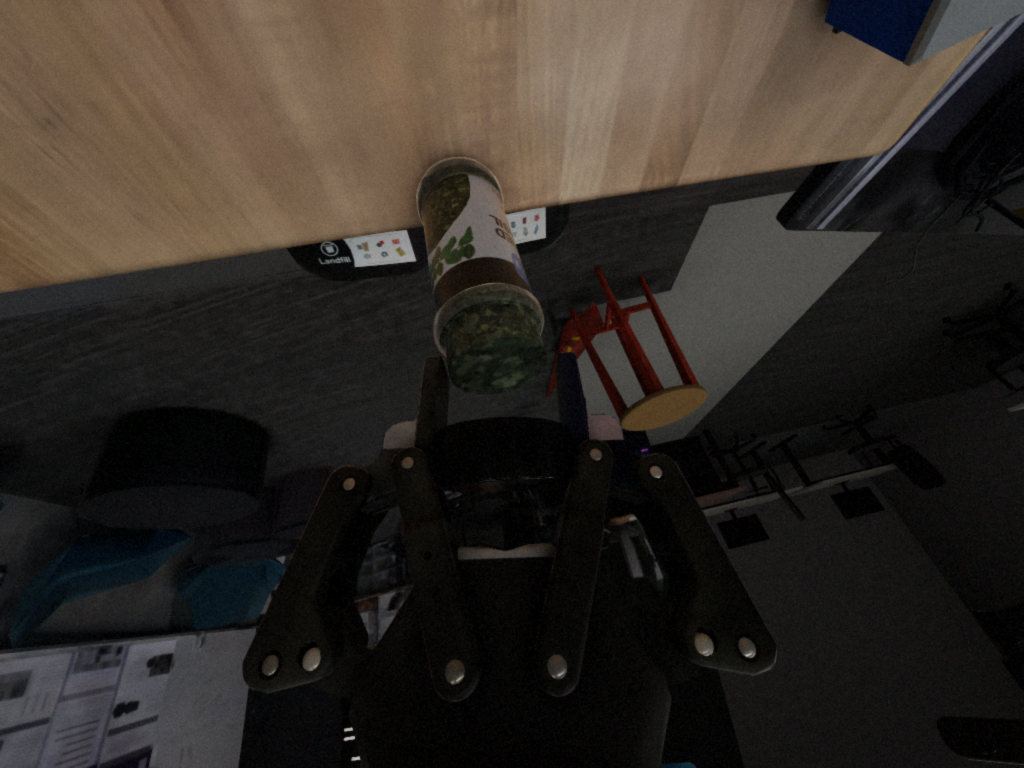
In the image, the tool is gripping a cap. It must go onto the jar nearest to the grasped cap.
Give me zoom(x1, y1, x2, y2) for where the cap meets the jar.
zoom(360, 300, 580, 520)
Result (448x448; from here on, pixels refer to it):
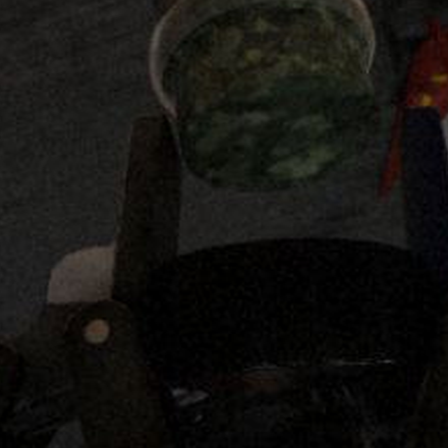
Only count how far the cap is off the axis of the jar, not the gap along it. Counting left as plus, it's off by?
4.3 mm
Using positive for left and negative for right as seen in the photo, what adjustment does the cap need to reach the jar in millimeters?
-4.3 mm
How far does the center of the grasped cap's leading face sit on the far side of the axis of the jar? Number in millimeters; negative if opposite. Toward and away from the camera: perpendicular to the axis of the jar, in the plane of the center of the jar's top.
+1.5
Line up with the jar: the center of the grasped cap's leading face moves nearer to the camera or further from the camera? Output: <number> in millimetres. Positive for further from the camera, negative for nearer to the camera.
-1.5
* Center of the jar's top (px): (282, 139)
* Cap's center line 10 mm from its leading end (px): (291, 326)
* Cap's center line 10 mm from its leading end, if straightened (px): (300, 322)
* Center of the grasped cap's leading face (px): (289, 272)
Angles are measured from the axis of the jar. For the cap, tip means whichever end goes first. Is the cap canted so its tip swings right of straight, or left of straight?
Right
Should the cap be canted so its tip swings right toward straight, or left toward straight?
Left
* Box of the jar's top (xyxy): [181, 75, 380, 191]
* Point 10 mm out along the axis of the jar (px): (292, 181)
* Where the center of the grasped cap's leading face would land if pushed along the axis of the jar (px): (263, 148)
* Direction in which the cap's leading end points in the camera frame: [-0.05, -0.94, 0.34]
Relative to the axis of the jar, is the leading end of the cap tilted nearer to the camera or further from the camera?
Nearer
